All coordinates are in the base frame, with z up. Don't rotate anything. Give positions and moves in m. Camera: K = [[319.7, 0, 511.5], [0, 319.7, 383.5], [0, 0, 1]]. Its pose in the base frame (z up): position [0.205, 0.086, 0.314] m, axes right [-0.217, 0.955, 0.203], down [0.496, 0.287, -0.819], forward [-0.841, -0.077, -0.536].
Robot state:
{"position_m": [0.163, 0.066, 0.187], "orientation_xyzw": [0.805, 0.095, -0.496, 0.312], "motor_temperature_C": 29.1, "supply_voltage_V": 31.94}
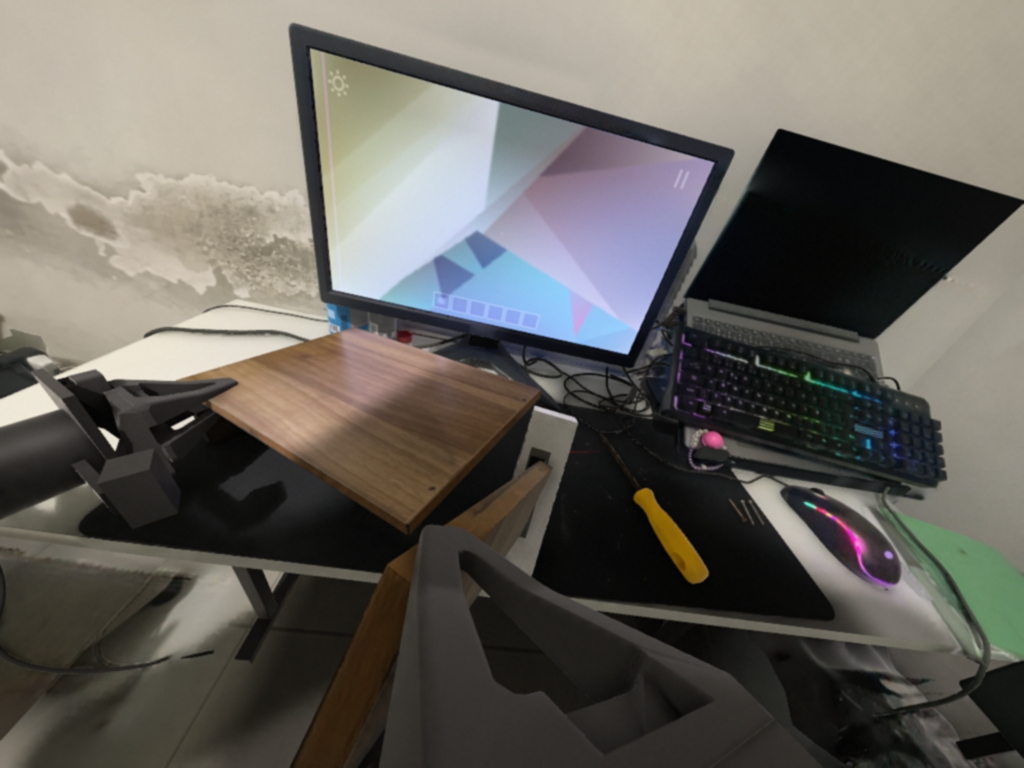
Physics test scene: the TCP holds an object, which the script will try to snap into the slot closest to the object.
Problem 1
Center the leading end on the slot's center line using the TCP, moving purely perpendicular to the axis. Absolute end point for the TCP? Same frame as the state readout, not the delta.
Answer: [0.163, 0.064, 0.188]
